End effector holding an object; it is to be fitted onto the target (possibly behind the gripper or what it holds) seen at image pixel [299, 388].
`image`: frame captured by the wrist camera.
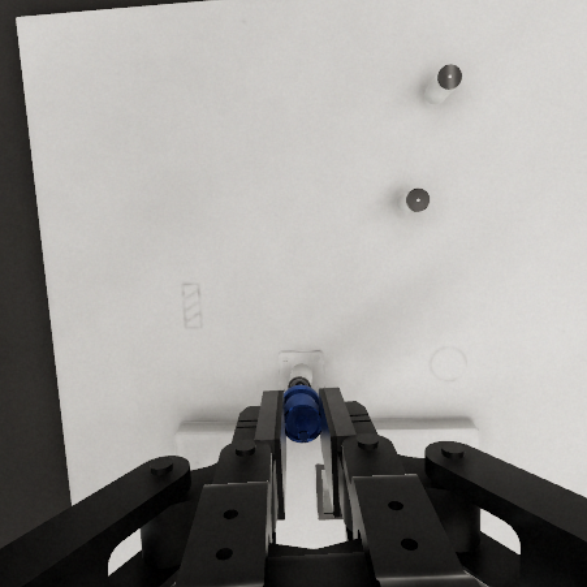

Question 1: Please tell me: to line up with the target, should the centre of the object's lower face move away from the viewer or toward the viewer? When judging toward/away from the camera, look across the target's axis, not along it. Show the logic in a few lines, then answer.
Leading end at [300, 403], target at [299, 388]
Gap along the axis ≈ 1.6 mm
Pushed straight on, it lands at [300, 401]
Its miss has a component of 13.0 px away from the viewer
Scale that way ≈ 2.68 px/mm
Offset = 13.0 / 2.68 = 4.9 mm
=> toward

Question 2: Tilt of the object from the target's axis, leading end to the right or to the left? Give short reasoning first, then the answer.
Leading end at [300, 403]
20 mm back along its center line: [302, 432]
If it were straight, that would be at [297, 429]
The difference has a component of 5.9 px to the right
At about 3.23 px/mm, that's 5.9 / 3.23 = 1.8 mm
Its rear end leans asin(1.8 / 20) = 5° that way, so its leading end points to the left
=> left

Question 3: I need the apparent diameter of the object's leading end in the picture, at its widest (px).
41 px

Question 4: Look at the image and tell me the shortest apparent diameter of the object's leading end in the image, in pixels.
38 px

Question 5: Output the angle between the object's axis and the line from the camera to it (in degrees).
26°

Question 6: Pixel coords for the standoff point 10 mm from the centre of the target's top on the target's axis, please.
[297, 399]

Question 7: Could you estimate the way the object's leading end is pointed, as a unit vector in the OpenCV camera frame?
[-0.02, -0.17, 0.98]
